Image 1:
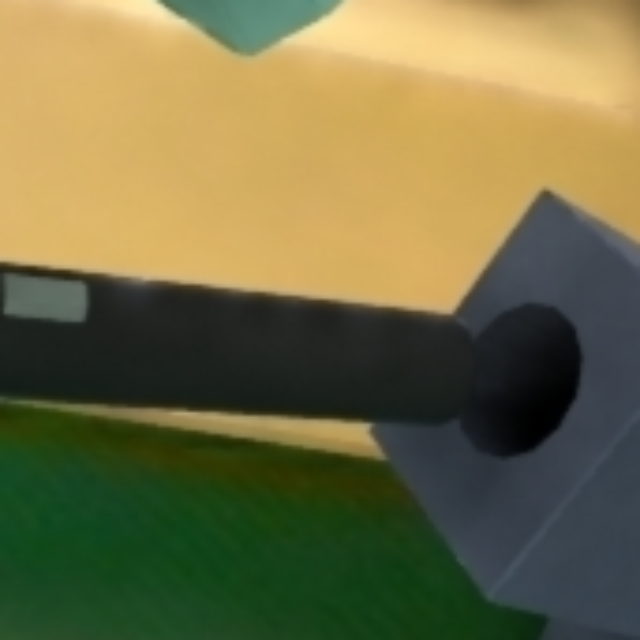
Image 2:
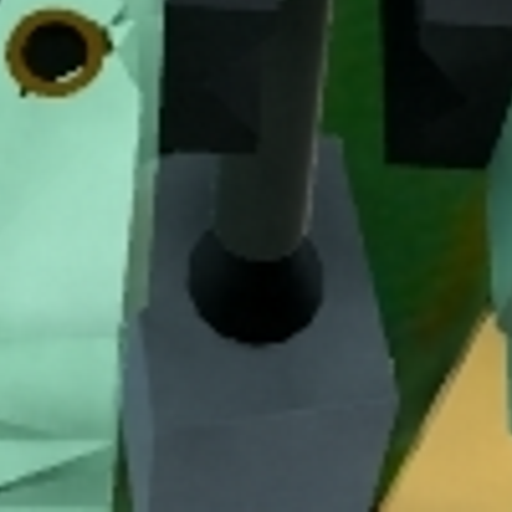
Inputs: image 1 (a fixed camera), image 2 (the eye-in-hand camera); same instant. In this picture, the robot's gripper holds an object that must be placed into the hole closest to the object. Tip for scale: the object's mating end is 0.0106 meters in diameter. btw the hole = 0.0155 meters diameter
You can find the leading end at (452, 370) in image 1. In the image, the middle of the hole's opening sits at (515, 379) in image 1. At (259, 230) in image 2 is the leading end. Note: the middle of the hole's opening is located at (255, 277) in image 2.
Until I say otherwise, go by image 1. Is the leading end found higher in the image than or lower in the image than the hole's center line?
Lower

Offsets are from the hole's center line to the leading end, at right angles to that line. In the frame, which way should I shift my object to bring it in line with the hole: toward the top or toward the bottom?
top

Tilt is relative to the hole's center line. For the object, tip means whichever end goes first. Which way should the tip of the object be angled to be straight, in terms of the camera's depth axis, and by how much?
Away from the camera, 8.5°

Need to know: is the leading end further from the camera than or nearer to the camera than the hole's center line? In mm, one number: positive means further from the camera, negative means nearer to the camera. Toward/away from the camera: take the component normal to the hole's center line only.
+1
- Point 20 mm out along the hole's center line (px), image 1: (364, 316)
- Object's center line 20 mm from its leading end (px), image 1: (254, 353)
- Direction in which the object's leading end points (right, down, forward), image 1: [0.89, 0.05, 0.46]
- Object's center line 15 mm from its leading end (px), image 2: (268, 124)
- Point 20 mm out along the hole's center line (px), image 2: (268, 185)
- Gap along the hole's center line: 7 mm
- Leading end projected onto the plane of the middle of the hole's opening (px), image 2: (254, 263)
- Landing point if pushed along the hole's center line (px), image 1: (504, 392)
